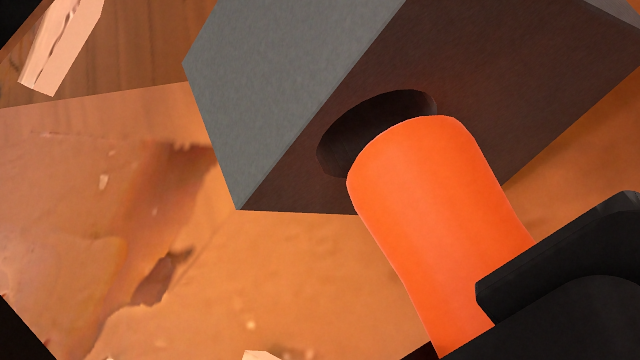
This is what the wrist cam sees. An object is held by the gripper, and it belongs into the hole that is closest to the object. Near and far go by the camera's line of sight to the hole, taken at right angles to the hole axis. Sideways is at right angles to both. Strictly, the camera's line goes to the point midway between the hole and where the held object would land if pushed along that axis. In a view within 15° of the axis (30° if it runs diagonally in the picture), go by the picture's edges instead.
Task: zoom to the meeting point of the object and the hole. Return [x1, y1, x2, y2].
[210, 0, 500, 290]
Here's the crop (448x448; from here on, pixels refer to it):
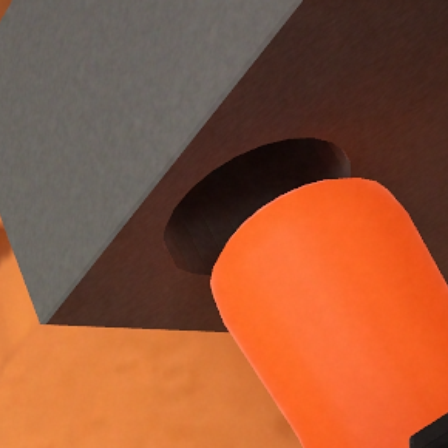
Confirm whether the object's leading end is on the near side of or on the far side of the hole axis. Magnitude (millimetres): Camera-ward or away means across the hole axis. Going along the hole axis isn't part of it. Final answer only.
0.7 mm to the near side
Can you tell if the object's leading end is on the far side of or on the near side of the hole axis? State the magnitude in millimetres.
0.7 mm to the near side
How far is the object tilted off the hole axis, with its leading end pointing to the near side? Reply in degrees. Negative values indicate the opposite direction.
-1
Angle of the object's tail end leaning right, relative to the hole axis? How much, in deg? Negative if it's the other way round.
1
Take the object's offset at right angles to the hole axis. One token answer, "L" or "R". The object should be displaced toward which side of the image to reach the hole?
L
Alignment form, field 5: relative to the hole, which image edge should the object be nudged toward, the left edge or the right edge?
Left edge
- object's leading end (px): x=296, y=238
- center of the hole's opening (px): x=258, y=211
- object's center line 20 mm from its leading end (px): x=354, y=335
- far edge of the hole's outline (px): x=282, y=253
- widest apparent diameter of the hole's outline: 207 px
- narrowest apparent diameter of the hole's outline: 108 px
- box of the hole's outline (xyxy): [162, 137, 350, 275]
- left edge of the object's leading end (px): x=214, y=286
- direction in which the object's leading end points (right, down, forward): [-0.38, -0.77, 0.52]
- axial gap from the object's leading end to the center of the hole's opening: 8.7 mm
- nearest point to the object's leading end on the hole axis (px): x=279, y=250
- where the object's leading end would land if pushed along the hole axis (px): x=274, y=199
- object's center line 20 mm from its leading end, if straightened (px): x=352, y=337
